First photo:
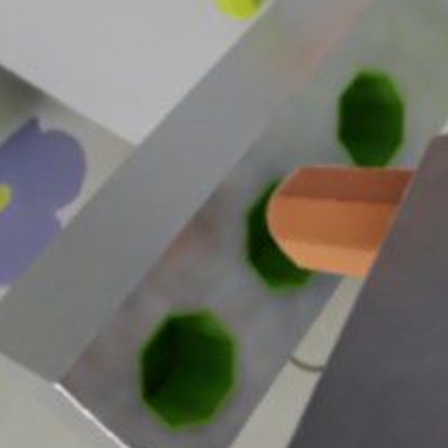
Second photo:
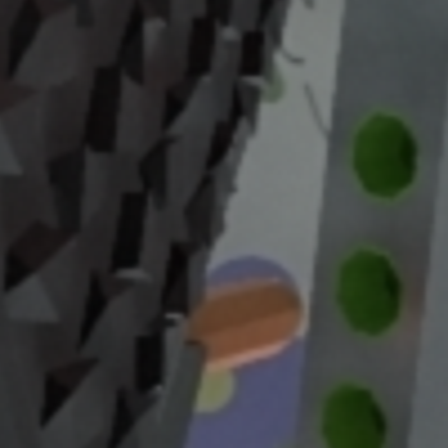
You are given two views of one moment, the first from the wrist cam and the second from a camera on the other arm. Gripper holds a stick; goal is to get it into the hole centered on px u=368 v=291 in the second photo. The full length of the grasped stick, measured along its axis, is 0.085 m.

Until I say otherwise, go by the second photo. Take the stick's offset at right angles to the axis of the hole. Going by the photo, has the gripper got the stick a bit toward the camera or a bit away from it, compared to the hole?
A bit away from the camera, 13.6 mm.
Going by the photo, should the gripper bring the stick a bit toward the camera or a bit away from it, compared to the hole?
A bit toward the camera, 13.6 mm.
